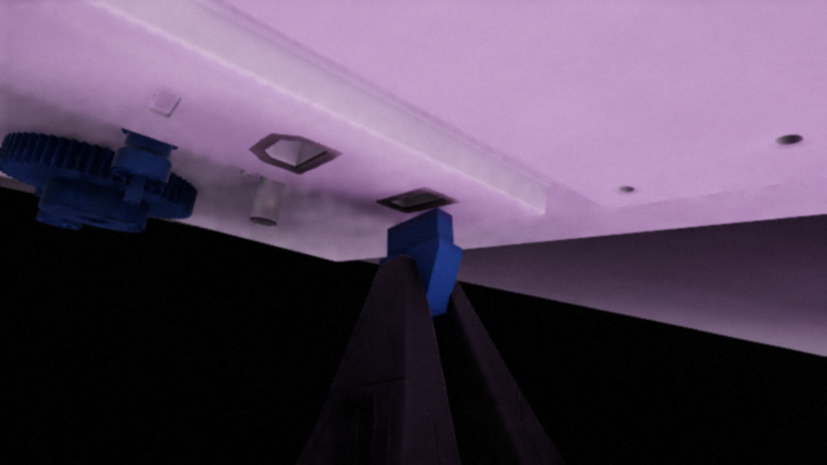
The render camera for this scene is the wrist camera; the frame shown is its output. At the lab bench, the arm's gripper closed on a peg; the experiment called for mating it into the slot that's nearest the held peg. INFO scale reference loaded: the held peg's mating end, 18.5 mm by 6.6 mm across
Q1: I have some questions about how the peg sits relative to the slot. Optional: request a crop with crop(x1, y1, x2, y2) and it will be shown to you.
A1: crop(360, 170, 480, 290)
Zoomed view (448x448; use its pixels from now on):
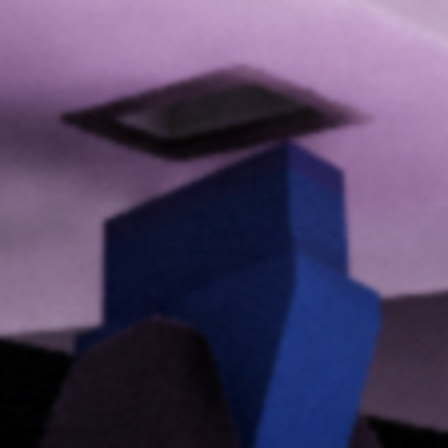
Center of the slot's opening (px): (206, 119)
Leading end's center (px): (219, 196)
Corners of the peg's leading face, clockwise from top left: (101, 220), (287, 138), (345, 171), (160, 247)
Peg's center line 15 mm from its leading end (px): (224, 386)
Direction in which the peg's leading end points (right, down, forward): [-0.02, -0.90, 0.44]
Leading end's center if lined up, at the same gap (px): (195, 190)
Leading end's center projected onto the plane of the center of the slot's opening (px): (230, 125)
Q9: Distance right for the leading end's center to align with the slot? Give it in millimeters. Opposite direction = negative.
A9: -1.8
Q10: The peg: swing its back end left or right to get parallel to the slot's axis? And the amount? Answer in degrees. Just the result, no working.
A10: Left, 8.9°
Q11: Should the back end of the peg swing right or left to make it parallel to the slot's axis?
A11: Left
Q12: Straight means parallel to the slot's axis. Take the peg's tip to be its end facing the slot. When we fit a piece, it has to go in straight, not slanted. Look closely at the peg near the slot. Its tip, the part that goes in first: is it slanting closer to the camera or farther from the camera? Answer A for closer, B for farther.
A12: B
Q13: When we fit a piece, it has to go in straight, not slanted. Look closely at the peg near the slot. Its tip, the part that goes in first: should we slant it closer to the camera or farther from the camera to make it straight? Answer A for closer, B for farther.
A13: A
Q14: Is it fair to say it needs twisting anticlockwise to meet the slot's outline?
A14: Yes
